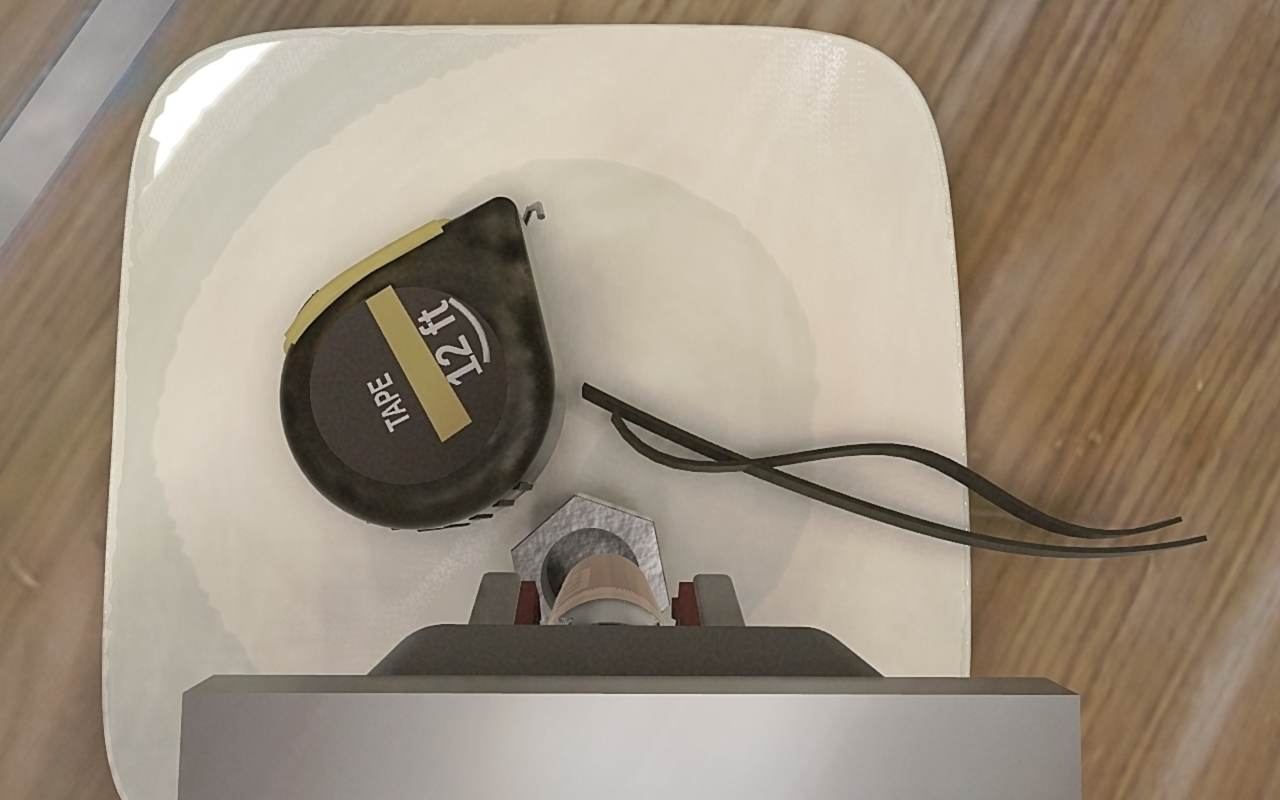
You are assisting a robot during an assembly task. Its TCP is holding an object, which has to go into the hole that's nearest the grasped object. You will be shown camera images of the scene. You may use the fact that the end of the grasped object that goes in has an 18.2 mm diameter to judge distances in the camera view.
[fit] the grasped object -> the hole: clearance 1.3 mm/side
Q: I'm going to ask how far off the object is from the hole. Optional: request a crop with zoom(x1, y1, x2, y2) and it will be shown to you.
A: zoom(500, 450, 750, 700)
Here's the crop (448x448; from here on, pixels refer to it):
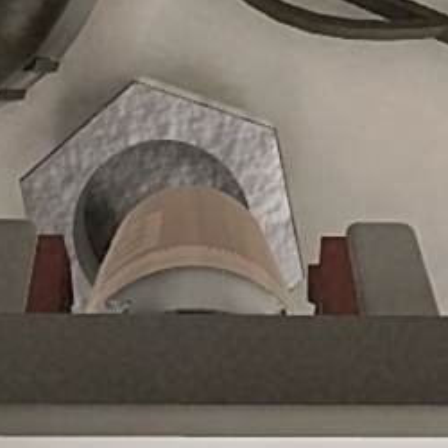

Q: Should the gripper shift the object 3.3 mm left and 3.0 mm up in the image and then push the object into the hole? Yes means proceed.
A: Yes. It's already straight, so go ahead.
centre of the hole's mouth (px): (162, 229)
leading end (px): (189, 266)
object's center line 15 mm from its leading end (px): (190, 289)
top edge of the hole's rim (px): (162, 139)
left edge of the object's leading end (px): (108, 267)
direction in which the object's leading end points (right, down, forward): [-0.04, 0.08, 1.00]
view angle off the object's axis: 8.8°
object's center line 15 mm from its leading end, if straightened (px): (188, 286)
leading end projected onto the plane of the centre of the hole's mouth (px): (190, 255)
